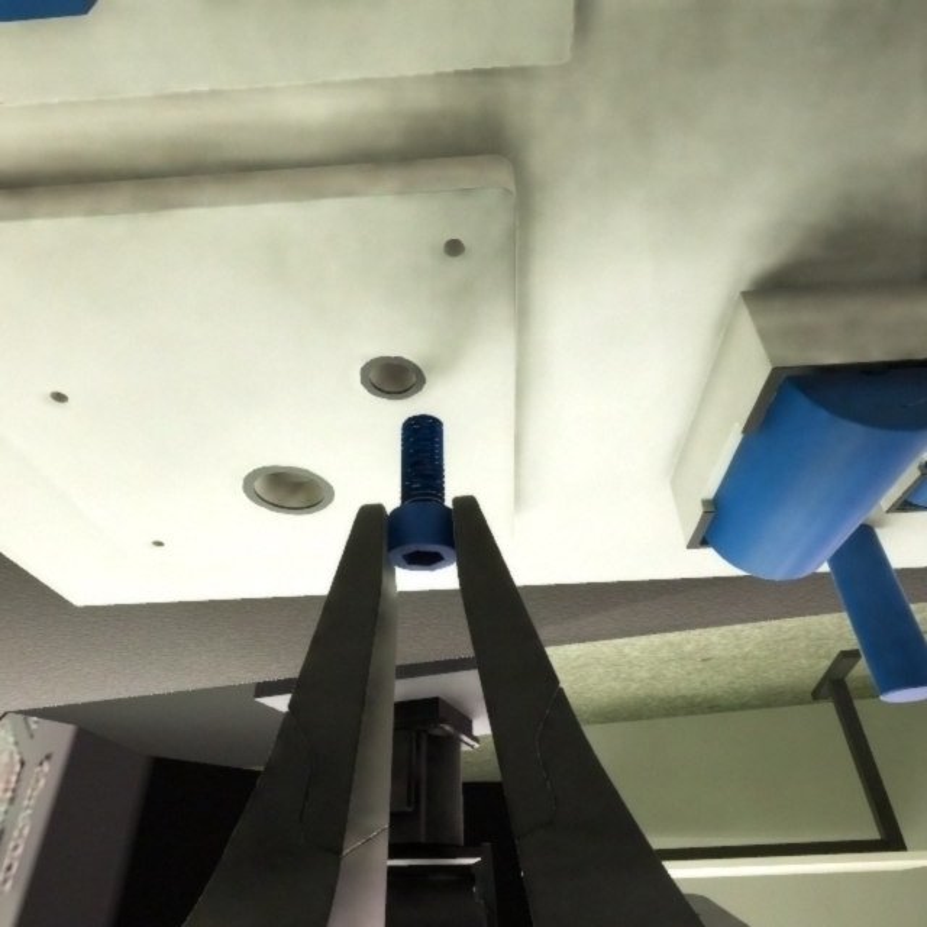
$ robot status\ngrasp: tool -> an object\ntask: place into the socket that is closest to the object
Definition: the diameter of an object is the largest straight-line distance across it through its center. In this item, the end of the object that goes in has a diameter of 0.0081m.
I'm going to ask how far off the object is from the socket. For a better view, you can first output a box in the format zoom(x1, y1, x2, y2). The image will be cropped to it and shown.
zoom(210, 260, 500, 550)
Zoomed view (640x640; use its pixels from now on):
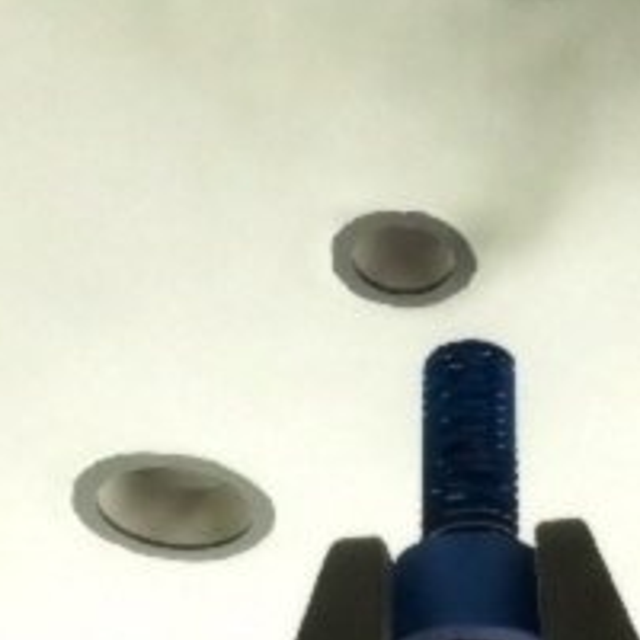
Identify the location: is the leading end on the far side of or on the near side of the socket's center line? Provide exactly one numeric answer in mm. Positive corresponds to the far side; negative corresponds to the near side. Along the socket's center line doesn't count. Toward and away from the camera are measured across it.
3
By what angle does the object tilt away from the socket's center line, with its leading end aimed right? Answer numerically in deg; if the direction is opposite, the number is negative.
-1
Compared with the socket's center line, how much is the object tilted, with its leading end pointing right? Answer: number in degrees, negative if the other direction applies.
-1
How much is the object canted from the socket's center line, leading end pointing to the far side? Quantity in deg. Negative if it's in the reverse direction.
-4
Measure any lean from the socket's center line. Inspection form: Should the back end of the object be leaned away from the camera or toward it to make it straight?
The back end should be leaned 4° toward the camera.
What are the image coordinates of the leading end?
(469, 362)
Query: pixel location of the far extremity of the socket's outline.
(402, 295)
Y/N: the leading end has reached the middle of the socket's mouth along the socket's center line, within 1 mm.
no
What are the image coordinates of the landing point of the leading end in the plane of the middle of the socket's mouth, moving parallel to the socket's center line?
(470, 289)
